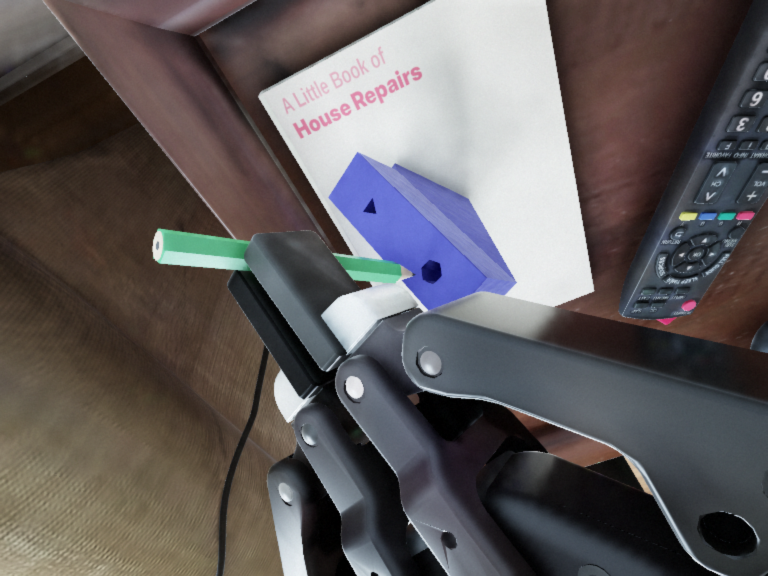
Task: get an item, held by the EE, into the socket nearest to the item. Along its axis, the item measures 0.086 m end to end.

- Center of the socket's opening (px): x=431, y=271
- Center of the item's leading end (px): x=415, y=274
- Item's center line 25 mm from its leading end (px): x=364, y=269
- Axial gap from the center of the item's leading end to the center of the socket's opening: 1 mm
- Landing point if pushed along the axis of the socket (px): x=417, y=275

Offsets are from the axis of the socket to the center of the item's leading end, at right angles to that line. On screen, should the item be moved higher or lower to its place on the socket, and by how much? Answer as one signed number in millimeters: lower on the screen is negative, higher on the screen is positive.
+2 mm

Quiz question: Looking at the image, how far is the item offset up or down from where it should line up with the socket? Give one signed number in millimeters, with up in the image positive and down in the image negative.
-2 mm

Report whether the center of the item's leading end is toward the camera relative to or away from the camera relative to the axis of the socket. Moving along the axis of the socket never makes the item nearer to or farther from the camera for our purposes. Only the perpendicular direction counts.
Away

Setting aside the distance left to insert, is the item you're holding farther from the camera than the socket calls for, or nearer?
Farther

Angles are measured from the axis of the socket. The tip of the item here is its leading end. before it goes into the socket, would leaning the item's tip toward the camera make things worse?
yes

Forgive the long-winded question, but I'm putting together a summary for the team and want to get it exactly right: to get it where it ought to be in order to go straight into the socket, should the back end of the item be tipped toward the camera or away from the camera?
Toward
